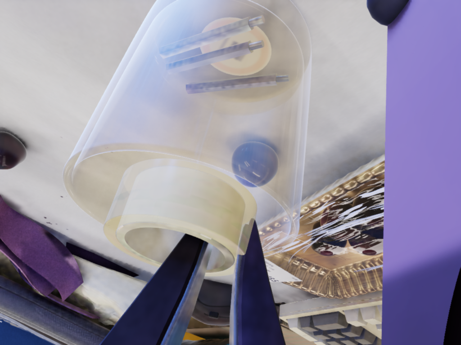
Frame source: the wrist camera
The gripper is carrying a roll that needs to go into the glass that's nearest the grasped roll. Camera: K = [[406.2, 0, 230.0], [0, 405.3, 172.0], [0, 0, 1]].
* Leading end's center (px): x=189, y=197
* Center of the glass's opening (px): x=180, y=215
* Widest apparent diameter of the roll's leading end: 138 px
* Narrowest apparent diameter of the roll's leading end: 62 px
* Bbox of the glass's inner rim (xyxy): [70, 150, 290, 258]
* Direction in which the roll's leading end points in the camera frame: [0.19, -0.83, 0.52]
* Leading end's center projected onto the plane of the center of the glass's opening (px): x=190, y=194
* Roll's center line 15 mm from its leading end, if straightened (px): x=177, y=242

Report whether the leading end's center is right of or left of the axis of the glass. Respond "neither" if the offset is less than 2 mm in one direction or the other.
neither

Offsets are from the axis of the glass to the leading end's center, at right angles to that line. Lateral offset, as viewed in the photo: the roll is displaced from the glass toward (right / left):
Right

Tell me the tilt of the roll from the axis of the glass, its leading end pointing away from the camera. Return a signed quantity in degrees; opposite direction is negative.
-0.8

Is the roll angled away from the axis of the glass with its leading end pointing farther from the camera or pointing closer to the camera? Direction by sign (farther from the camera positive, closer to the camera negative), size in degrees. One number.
-0.8

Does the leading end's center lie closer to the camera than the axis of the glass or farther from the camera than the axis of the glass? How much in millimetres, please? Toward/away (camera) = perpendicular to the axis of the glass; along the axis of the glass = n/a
Closer, 16.8 mm

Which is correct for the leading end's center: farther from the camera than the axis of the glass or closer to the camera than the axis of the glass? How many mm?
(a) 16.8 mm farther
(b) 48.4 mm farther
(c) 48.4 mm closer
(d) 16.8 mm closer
d
